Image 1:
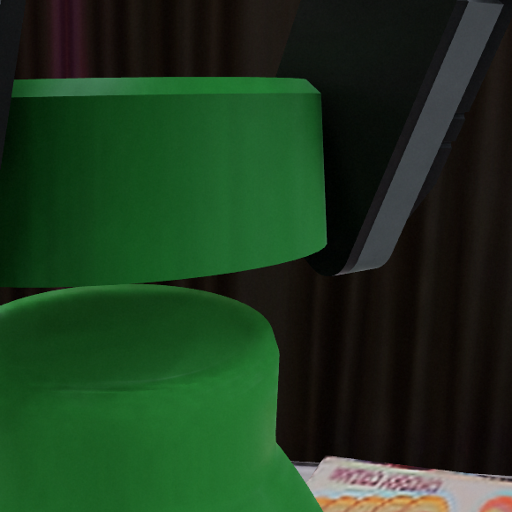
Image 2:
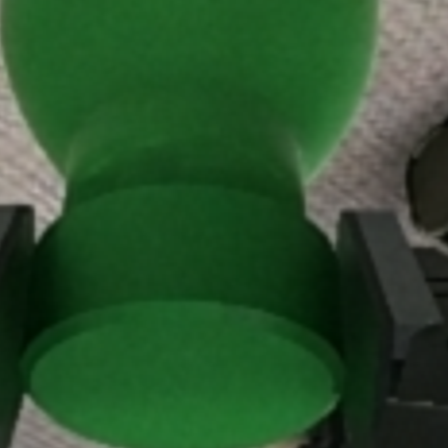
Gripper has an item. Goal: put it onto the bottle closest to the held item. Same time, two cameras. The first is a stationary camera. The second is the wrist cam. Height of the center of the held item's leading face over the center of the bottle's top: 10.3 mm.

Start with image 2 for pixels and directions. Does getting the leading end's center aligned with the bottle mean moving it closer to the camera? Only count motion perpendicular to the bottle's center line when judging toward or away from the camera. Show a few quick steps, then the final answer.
Image 2: leading end at (185, 275), bottle at (183, 236)
Image 1: leading end at (136, 250), bottle at (124, 331)
Let g be the gap along the axis, d the offset away from image 2's camera, and s the offset to the right in image 2
s ≈ 0.4 mm
In image 2 it looks 5.1 mm out along the axis: 0.72 g + 0.7 d = 5.1
In image 1 it looks 8.5 mm out along the axis: 0.93 g + 0.33 d - 0.16 s = 8.5
Solving: g = 10.4 mm, d = -3.4 mm
=> No
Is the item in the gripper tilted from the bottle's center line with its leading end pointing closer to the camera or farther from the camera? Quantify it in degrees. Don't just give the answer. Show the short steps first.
Leading end at (185, 275)
10 mm back along its center line: (183, 342)
If it were straight, that would be at (183, 334)
The difference has a component of 8.6 px farther from the camera
At about 5.06 px/mm, that's 8.6 / 5.06 = 1.7 mm
Its tail end leans asin(1.7 / 10) = 10° that way, so its leading end points closer to the camera
=> Closer, 10 deg
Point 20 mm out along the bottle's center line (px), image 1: (126, 154)
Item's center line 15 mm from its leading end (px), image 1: (126, 107)
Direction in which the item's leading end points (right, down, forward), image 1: [0.02, 0.99, 0.13]
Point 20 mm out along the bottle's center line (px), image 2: (180, 348)
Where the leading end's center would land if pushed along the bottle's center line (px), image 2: (186, 220)
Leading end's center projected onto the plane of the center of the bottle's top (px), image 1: (134, 341)
